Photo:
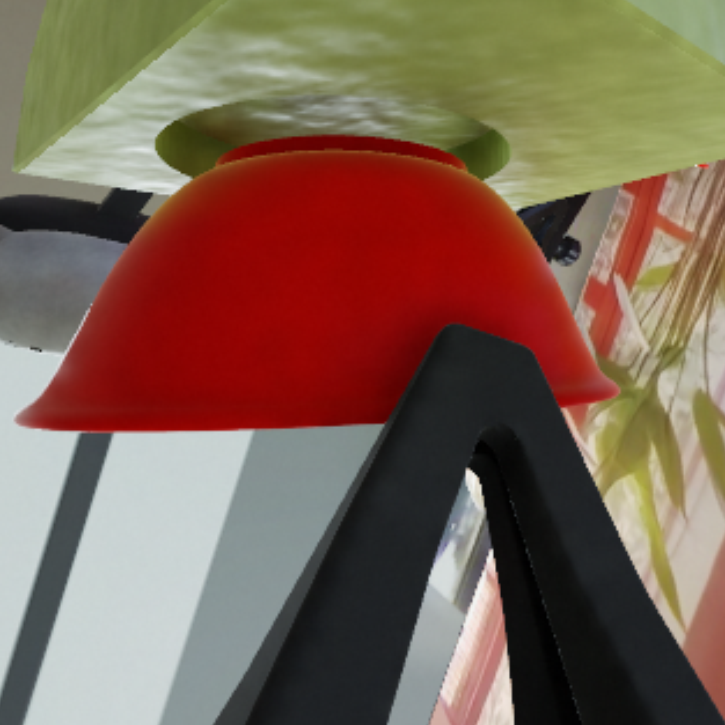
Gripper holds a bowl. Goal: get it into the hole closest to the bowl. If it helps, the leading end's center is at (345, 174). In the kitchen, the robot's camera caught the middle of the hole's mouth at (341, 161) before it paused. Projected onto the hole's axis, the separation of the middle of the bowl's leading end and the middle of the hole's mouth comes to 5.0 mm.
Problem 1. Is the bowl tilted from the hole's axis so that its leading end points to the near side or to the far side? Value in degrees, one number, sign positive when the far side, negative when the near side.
-1
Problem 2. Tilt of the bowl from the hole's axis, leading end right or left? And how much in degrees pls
0°
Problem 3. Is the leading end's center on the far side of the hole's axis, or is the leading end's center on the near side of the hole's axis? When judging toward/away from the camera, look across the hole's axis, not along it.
Near side
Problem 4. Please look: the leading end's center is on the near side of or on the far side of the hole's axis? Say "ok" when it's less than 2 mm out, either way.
Near side
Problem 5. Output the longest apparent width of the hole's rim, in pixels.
355
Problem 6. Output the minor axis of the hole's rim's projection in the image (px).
106
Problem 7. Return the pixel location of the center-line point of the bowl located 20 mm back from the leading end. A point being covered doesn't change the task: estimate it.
(344, 263)
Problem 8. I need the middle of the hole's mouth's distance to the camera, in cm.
16.0 cm
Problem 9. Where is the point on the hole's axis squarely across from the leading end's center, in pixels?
(341, 182)
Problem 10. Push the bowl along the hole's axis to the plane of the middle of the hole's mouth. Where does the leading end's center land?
(345, 152)
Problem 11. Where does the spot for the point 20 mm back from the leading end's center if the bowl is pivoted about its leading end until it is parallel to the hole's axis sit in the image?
(344, 263)
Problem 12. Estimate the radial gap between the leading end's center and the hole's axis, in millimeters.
6.7
